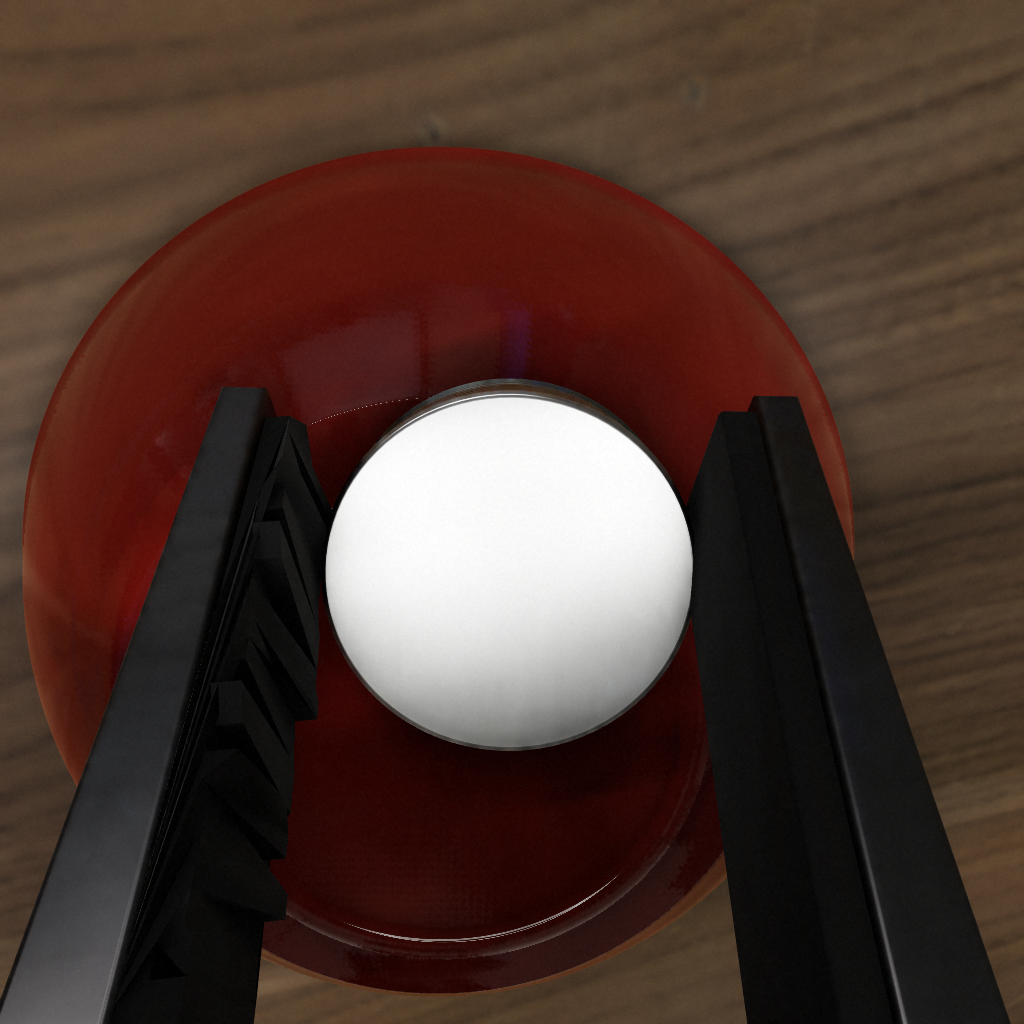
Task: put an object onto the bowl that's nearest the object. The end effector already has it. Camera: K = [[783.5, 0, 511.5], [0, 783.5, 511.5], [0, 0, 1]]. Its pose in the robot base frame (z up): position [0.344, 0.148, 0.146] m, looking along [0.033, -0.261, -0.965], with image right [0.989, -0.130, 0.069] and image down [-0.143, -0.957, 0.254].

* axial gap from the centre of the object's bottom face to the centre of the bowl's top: 4.3 mm
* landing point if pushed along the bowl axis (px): [506, 536]

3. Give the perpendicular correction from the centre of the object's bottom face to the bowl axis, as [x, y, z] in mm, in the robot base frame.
[-10.3, -25.6, 0.0]

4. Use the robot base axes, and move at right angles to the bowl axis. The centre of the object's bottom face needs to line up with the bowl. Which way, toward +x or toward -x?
-x

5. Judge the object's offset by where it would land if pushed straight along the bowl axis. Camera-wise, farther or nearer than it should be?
Nearer

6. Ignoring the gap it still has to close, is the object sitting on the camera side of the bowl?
Yes
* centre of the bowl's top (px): [453, 738]
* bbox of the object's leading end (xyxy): [342, 379, 675, 699]
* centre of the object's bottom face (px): [509, 547]

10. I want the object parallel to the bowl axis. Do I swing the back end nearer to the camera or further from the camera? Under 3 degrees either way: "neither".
neither
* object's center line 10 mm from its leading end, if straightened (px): [515, 576]
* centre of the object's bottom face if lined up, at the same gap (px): [453, 756]

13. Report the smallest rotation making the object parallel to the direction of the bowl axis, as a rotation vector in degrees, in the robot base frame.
[2, 3, 0]

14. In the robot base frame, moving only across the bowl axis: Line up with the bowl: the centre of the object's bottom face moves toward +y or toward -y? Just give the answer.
-y

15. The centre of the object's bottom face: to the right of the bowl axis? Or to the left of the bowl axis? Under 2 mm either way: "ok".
right

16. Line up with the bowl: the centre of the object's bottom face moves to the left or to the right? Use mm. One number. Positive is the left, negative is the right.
8.4
